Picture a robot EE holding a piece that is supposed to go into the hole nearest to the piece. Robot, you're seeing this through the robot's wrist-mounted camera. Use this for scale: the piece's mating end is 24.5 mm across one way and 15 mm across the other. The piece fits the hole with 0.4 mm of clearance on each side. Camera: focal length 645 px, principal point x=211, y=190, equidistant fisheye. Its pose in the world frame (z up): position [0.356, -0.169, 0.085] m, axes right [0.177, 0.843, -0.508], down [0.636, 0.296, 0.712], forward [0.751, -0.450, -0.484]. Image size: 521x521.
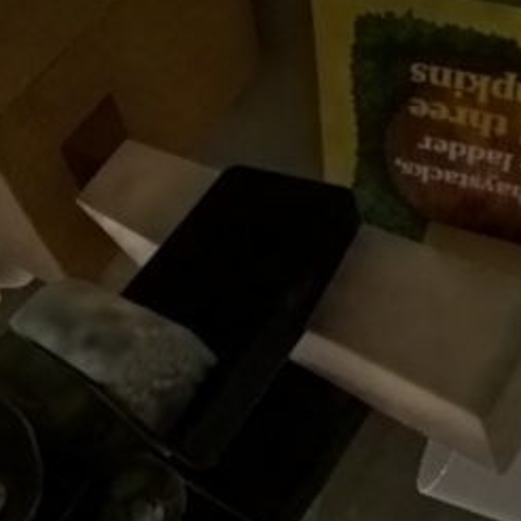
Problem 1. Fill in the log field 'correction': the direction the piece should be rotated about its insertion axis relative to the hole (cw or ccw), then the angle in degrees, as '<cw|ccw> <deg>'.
cw 8
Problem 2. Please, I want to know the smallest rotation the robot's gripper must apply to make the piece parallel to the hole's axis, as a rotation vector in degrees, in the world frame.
[-12, 0, -15]
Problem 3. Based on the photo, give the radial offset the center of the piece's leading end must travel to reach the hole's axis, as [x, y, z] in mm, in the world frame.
[-2.6, 0.0, -5.2]
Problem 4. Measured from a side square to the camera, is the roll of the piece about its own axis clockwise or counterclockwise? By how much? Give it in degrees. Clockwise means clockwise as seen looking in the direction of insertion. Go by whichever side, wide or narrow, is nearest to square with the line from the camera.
Clockwise, 17 deg
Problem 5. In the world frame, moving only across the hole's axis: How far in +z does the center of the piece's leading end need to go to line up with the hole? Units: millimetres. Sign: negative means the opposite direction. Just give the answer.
-5.2
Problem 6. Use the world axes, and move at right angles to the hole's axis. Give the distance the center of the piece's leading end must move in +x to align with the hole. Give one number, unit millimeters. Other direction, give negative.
-2.6
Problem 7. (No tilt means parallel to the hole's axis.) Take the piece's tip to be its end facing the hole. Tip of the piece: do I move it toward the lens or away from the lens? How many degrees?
Toward the lens, 19°
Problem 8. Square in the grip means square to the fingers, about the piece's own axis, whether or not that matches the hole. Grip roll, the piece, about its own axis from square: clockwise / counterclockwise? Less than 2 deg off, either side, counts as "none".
Counterclockwise
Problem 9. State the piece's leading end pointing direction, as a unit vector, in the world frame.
[0.26, -0.95, -0.20]
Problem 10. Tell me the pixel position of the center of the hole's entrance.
x=105, y=164
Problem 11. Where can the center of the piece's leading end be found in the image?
x=136, y=208
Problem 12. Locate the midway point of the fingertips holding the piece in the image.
x=329, y=259
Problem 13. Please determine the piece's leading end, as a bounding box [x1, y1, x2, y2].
[72, 136, 192, 273]
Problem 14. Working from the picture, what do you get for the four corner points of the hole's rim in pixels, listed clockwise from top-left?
x=110, y=90, x=144, y=177, x=101, y=232, x=58, y=147
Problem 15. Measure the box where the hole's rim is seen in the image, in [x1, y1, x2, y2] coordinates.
[58, 90, 144, 232]
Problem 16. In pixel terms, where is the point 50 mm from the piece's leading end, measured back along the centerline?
x=350, y=312
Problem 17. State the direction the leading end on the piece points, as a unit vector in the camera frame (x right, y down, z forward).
[-0.65, -0.26, 0.71]
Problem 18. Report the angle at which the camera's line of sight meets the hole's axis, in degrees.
54 deg
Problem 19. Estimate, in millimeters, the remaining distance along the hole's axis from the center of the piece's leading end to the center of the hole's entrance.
10.7 mm
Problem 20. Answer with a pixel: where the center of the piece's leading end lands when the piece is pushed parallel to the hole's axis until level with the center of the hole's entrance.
x=94, y=191
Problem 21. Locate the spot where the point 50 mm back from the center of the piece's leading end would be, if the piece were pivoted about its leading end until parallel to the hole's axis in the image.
x=391, y=306
